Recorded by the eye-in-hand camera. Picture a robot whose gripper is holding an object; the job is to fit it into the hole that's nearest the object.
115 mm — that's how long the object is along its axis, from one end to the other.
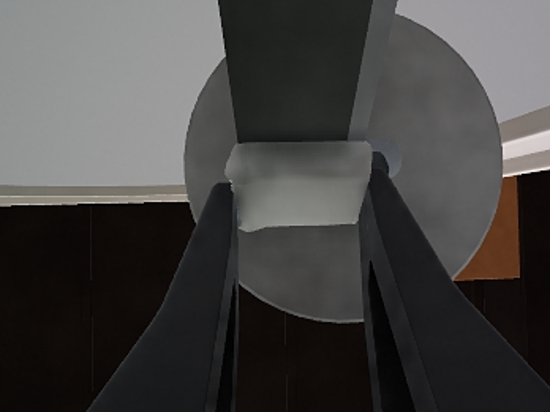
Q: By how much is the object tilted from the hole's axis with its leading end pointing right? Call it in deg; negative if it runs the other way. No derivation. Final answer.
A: -2
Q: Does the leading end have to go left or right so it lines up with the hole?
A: right
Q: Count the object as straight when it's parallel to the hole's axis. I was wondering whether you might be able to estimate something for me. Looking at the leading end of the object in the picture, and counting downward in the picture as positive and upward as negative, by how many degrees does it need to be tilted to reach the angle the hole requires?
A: -16°
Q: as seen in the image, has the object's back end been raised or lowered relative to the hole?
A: it's been raised.
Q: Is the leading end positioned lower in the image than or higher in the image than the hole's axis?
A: lower
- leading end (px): (299, 214)
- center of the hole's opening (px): (344, 162)
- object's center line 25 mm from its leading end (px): (302, 165)
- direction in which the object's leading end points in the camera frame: [-0.06, 0.32, 0.94]
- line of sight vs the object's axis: 17°
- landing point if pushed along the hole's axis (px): (301, 217)
